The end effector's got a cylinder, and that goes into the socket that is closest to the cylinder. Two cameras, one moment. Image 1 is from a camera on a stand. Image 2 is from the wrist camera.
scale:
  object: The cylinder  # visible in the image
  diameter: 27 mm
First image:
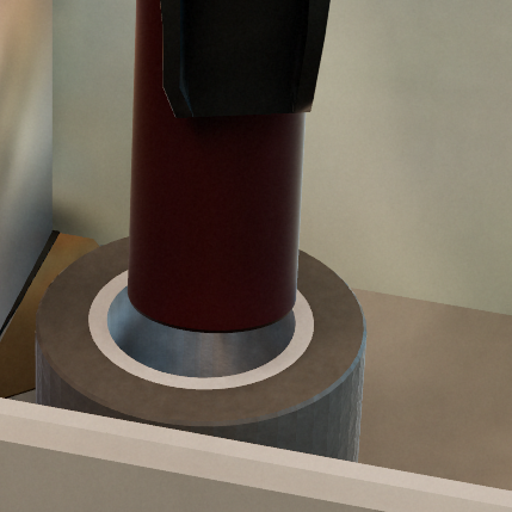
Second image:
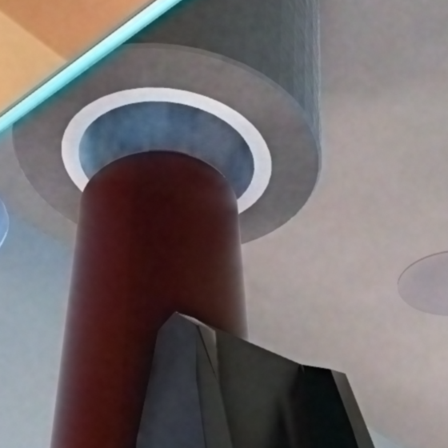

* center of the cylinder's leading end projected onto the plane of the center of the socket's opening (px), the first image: (210, 333)
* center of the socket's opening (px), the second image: (166, 164)
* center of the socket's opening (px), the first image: (201, 320)
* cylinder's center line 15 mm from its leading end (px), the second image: (158, 273)
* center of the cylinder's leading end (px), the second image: (159, 208)

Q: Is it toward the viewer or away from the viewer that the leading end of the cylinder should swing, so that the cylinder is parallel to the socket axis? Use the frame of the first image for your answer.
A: away

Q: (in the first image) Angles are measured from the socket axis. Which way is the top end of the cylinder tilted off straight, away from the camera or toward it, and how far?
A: Away from the camera, 11 degrees

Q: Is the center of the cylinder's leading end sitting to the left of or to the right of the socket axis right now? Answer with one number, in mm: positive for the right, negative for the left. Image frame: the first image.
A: 1.5
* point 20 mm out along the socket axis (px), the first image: (204, 218)
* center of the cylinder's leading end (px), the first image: (211, 298)
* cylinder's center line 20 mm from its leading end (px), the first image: (216, 183)

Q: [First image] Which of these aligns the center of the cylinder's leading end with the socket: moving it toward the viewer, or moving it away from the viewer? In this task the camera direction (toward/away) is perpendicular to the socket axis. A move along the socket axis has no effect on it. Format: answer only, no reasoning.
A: away

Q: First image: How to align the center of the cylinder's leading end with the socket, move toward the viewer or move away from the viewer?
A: away
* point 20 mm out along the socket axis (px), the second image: (152, 259)
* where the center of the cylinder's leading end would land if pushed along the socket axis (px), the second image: (163, 177)

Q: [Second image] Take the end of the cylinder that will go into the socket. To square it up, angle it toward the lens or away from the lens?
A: Toward the lens

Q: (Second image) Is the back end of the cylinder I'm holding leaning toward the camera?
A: Yes.

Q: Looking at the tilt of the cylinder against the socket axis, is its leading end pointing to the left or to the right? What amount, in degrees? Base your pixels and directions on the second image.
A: 5° left

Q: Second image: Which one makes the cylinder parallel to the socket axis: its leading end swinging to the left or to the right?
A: right
